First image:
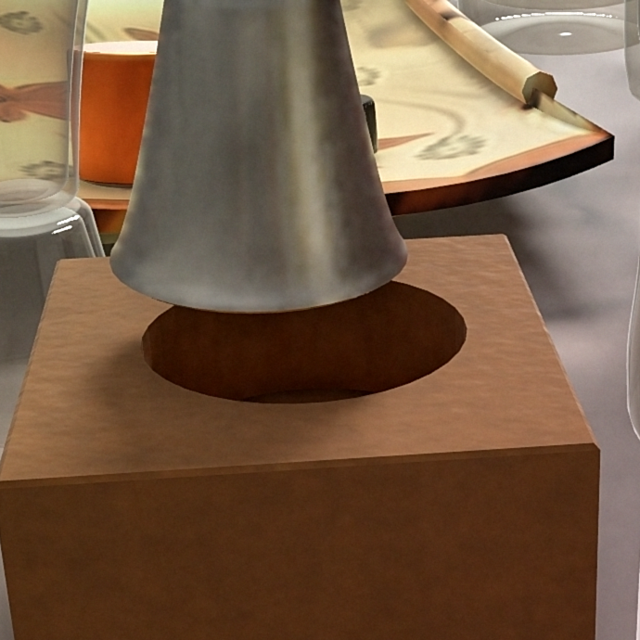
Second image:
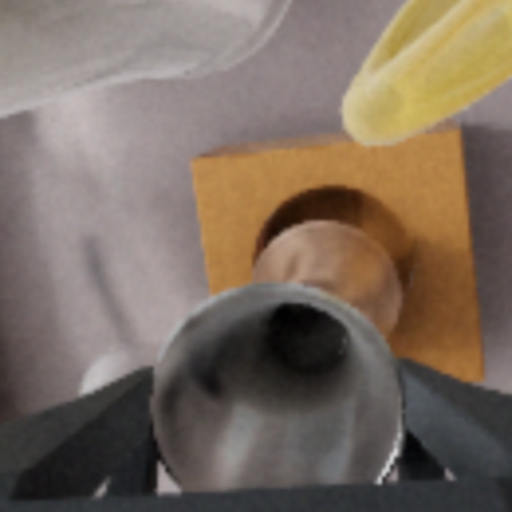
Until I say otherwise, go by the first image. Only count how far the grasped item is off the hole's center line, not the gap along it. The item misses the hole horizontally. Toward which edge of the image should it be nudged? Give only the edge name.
right

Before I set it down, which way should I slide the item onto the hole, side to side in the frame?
Right

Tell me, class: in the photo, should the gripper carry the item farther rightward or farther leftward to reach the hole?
It should carry it farther rightward.

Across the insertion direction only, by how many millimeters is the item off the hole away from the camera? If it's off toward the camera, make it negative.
+1.9 mm

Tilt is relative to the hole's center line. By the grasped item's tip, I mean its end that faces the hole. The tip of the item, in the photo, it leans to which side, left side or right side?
left

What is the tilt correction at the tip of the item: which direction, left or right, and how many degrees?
Right, 2.0°
